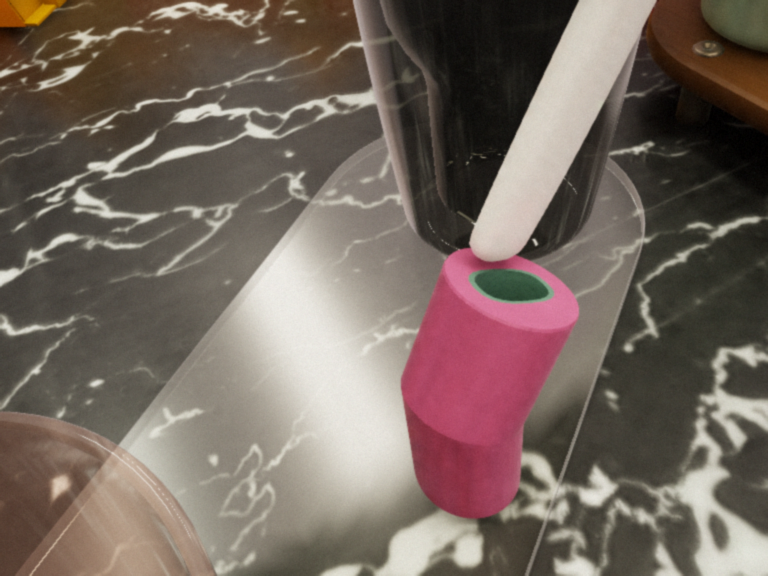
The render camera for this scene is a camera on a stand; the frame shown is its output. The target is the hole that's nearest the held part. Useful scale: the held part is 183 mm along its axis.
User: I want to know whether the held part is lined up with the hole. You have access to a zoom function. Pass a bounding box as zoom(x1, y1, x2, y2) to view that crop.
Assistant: zoom(300, 10, 630, 340)
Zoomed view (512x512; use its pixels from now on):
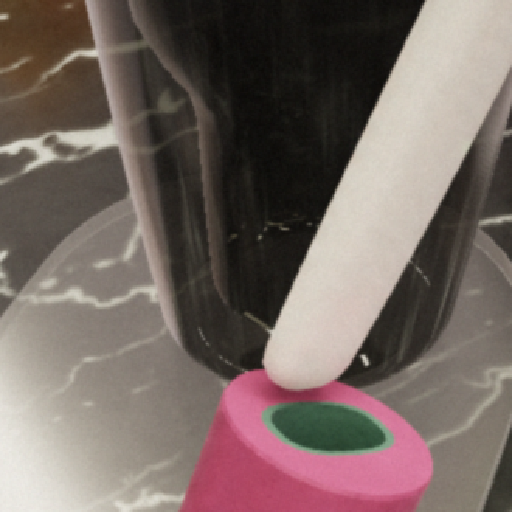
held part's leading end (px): [292, 387]
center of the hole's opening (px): [328, 427]
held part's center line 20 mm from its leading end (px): [356, 258]
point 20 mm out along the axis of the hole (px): [388, 292]
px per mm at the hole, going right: 7.8
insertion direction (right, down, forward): [-0.27, 0.81, 0.51]
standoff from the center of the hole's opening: 1.5 mm
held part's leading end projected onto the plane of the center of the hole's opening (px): [288, 396]
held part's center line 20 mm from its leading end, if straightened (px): [347, 252]

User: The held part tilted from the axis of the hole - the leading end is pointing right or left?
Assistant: left

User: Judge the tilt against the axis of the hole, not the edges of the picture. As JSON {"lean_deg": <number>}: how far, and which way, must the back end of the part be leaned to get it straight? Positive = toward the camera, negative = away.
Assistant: {"lean_deg": -2}

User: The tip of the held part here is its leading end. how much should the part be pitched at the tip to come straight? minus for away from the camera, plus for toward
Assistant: +2°

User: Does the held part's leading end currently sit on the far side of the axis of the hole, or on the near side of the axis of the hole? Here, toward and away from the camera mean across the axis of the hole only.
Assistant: far side
